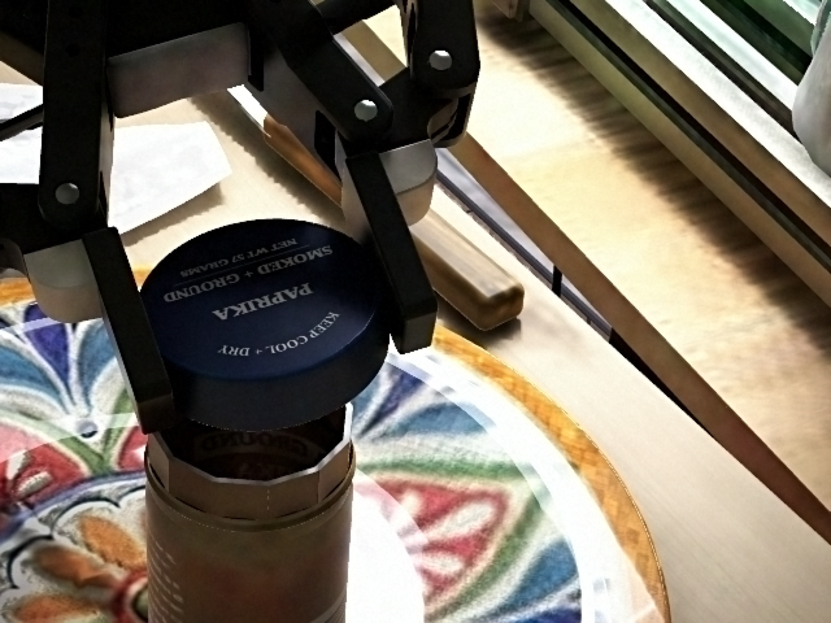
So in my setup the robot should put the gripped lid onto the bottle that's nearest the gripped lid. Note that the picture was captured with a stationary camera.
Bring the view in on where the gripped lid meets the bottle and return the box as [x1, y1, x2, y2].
[30, 153, 500, 623]
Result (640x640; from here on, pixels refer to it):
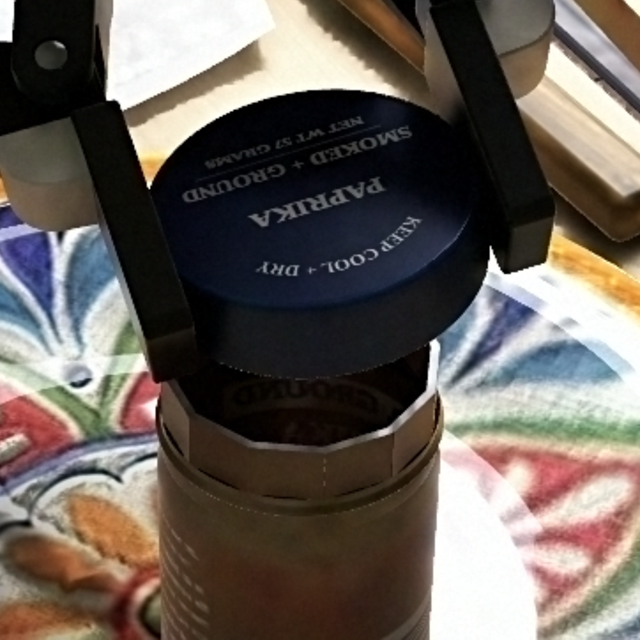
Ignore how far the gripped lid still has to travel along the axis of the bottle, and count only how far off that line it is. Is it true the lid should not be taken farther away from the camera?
No
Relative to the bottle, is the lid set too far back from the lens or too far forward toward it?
Too far forward toward the lens, 7.0 mm.
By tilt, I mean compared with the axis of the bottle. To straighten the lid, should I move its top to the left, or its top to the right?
Top to the right
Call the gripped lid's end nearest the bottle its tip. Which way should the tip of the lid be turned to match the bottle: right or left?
Left
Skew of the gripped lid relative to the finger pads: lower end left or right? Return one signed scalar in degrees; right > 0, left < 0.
-1
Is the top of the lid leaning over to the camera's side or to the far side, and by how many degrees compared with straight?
To the camera's side, 3 degrees.
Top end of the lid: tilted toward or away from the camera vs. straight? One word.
toward
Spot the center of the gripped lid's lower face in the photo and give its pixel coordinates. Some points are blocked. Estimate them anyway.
[323, 260]
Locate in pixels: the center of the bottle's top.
[301, 357]
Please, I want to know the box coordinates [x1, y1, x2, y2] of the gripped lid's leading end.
[157, 151, 490, 379]
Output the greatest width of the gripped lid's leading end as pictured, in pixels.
336 px
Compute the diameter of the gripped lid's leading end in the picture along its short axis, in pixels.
223 px
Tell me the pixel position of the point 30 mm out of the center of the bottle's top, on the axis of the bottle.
[306, 209]
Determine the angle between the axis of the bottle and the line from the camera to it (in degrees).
48°
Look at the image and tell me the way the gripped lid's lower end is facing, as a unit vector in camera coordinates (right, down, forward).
[0.07, 0.75, 0.66]
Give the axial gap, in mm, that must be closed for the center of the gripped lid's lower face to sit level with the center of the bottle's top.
25.9 mm
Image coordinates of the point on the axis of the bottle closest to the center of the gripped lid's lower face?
[305, 230]
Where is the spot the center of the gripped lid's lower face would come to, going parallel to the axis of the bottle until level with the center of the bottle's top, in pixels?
[318, 387]
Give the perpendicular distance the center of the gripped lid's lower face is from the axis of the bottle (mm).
7.6 mm
